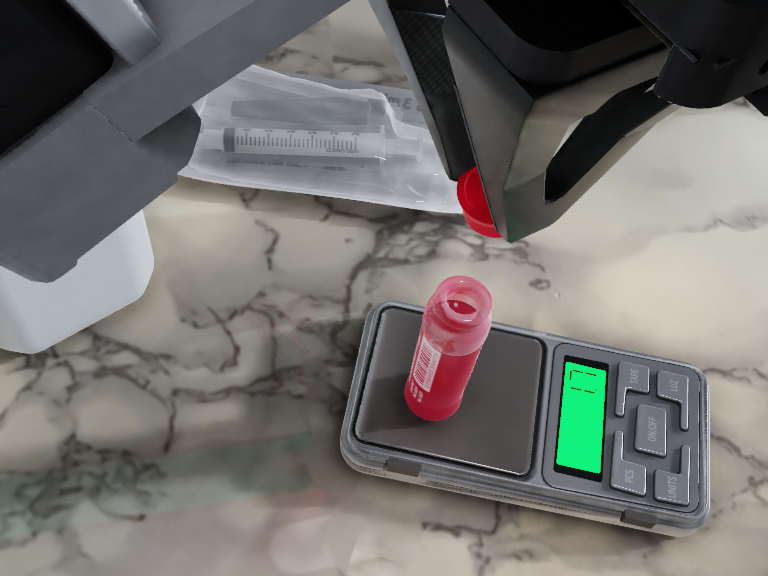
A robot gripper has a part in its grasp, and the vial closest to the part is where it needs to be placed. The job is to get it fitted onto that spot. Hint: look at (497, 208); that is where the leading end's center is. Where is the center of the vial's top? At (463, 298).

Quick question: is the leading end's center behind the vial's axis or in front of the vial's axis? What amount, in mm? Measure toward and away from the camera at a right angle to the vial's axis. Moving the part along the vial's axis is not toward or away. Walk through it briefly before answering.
Leading end at (497, 208), vial at (463, 298)
Gap along the axis ≈ 35.3 mm
Pushed straight on, it lands at (470, 288)
Its miss has a component of 11.3 px away from the viewer
Scale that way ≈ 3.1 px/mm
Offset = 11.3 / 3.1 = 3.6 mm
Answer: behind, 3.6 mm

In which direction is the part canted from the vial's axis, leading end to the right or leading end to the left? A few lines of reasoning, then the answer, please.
Leading end at (497, 208)
10 mm back along its center line: (497, 185)
If it were straight, that would be at (506, 181)
The difference has a component of 7.1 px to the left
At about 4.49 px/mm, that's 7.1 / 4.49 = 1.6 mm
Its top leans asin(1.6 / 10) = 9° that way, so its leading end points to the right
Answer: right

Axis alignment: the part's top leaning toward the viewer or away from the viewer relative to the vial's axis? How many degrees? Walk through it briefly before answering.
Leading end at (497, 208)
10 mm back along its center line: (497, 185)
If it were straight, that would be at (506, 181)
The difference has a component of 6.0 px toward the viewer
At about 3.38 px/mm, that's 6.0 / 3.38 = 1.8 mm
Its top leans asin(1.8 / 10) = 10° that way, so its leading end points away from the viewer
Answer: toward, 10°

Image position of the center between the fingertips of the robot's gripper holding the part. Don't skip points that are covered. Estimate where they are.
(496, 197)

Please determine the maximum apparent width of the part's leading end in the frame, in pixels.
69 px

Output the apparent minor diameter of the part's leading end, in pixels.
59 px

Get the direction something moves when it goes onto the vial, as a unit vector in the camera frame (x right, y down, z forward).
[-0.09, 0.53, 0.84]
